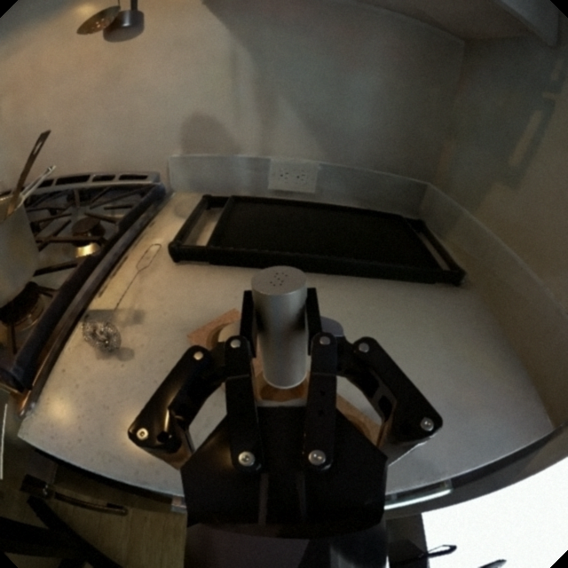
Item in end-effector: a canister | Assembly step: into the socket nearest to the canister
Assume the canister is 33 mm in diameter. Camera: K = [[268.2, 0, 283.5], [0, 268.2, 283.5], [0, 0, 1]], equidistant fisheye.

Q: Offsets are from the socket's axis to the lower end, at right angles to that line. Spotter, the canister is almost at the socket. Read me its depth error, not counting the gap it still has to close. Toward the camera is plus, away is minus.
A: +2 mm

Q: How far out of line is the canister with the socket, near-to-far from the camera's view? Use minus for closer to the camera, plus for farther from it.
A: -2 mm

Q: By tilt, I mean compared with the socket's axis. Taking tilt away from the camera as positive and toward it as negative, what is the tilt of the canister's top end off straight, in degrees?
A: +7°

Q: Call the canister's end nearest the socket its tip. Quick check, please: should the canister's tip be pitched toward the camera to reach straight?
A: No

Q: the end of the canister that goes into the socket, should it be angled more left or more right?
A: left

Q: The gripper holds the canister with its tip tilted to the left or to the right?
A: The tip is tilted to the right.

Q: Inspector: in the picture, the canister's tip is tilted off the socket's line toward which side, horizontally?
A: Right
